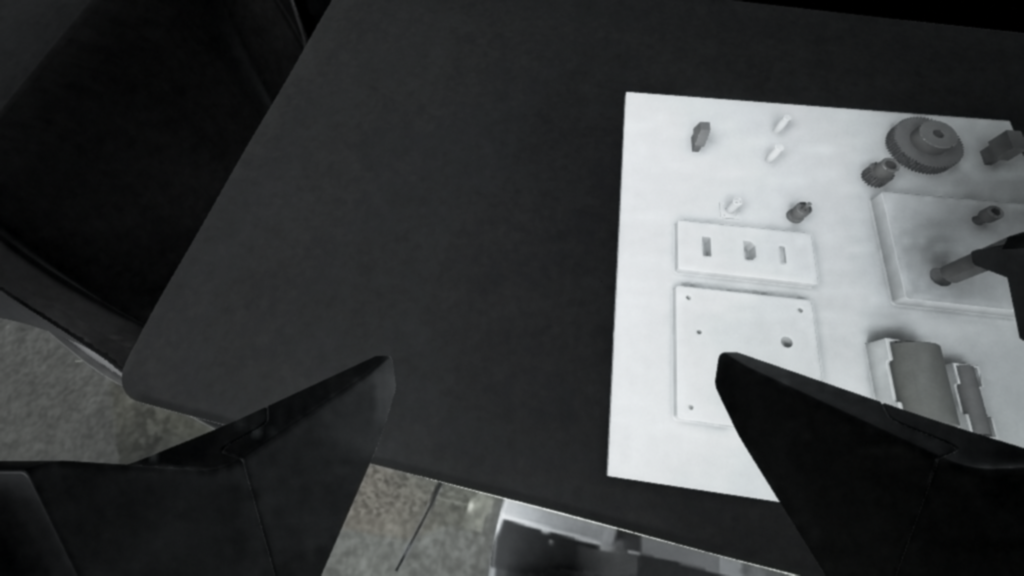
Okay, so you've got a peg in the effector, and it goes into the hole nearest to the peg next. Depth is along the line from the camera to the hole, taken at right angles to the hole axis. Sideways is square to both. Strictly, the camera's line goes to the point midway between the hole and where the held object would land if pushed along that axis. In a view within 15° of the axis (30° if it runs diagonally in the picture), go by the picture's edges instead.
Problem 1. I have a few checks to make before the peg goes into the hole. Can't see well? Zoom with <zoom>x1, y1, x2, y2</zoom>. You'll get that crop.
<zoom>880, 230, 980, 330</zoom>
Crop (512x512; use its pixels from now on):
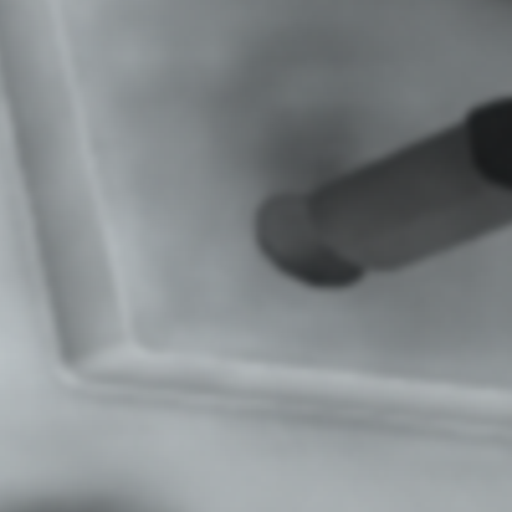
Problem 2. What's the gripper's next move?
Move the peg 0.9 mm up in the image and 2.1 mm farther from the camera. Then slide it straight in.
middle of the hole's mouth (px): [312, 239]
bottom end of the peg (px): [360, 226]
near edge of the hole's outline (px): [268, 257]
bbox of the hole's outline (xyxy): [255, 192, 368, 286]
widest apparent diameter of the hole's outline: 123 px
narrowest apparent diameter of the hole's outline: 82 px
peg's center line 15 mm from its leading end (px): [458, 185]
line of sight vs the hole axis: 49°
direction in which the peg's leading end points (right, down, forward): [0.02, 0.39, 0.92]
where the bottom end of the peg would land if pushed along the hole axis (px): [305, 248]
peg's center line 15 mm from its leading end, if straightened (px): [457, 187]
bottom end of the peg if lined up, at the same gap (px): [367, 216]
